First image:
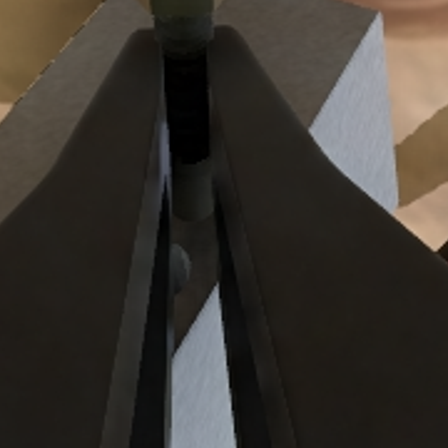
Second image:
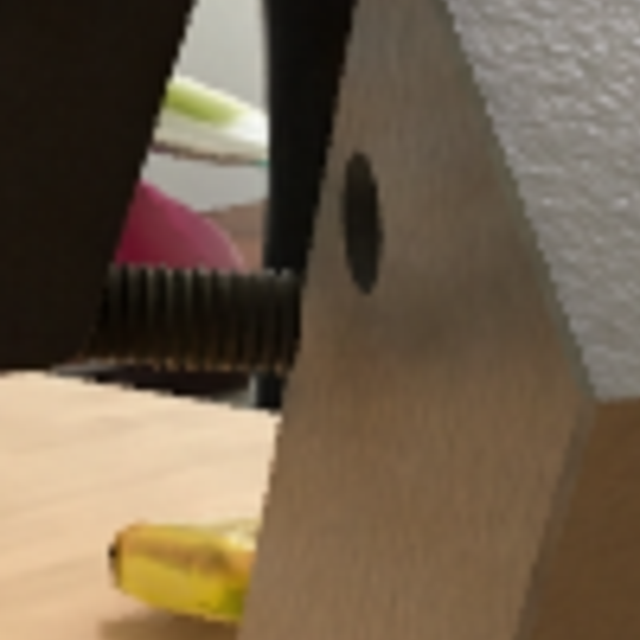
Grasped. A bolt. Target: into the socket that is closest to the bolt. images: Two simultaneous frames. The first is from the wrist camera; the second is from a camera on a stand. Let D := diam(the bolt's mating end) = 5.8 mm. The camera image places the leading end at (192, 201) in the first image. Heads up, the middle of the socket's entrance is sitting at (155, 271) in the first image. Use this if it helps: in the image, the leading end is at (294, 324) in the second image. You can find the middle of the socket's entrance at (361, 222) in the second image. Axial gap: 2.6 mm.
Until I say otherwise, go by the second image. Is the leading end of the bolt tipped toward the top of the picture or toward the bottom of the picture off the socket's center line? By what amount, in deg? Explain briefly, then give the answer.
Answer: Leading end at (294, 324)
10 mm back along its center line: (114, 313)
If it were straight, that would be at (117, 334)
The difference has a component of 20.9 px toward the top of the picture
At about 18.13 px/mm, that's 20.9 / 18.13 = 1.2 mm
Its back end leans asin(1.2 / 10) = 7° that way, so its leading end points toward the bottom of the picture
=> 7° down
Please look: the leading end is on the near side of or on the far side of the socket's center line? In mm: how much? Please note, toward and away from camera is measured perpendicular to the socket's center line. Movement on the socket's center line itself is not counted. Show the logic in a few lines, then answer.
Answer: The second image: leading end at (294, 324), socket at (361, 222)
The first image: leading end at (192, 201), socket at (155, 271)
Let g be the gap along the axis, d the offset away from the second image's camera, and s the offset downward in the second image
s ≈ 5.4 mm
In the second image it looks 4.1 mm out along the axis: 0.96 g + 0.27 d = 4.1
In the first image it looks 6.3 mm across the axis (right is positive): 1.0 d + 0.03 s = 6.3
Solving: g = 2.5 mm, d = 6.1 mm
=> 6.1 mm to the far side
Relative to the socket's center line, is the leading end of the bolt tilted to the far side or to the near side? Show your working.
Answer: If it were straight, the bolt would be seen about 76° from end-on
It's seen about 82° from end-on
Its back end leans 82 - 76 = 6° to the far side, so its leading end points to the near side
=> near side
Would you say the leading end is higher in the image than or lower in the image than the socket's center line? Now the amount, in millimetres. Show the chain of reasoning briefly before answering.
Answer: Leading end at (294, 324), socket at (361, 222)
Gap along the axis ≈ 2.6 mm
Pushed straight in, it lands at (338, 321)
Its miss has a component of 98.1 px toward the bottom of the picture
Scale that way ≈ 18.02 px/mm
Offset = 98.1 / 18.02 = 5.4 mm
=> 5.4 mm lower
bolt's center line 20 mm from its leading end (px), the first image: (186, 91)
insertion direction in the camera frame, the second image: [0.92, -0.08, 0.37]
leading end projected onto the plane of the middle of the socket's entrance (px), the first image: (195, 215)
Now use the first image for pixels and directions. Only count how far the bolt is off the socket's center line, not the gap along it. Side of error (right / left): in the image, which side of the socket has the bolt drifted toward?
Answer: Right
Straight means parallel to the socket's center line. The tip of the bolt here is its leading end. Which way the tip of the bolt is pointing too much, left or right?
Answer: It points too much to the left.
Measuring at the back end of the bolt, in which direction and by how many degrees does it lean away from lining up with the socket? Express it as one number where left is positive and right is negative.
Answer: -6°
